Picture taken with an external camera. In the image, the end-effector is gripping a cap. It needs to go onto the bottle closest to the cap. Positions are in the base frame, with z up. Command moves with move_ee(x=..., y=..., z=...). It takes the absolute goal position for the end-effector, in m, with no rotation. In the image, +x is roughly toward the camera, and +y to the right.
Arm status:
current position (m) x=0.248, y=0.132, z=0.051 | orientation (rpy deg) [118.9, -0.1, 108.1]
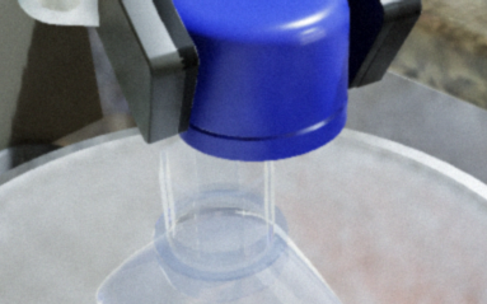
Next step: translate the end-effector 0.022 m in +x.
move_ee(x=0.270, y=0.132, z=0.051)
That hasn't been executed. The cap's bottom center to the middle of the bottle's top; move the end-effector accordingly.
move_ee(x=0.235, y=0.124, z=0.033)
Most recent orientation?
[118.9, -0.1, 108.1]
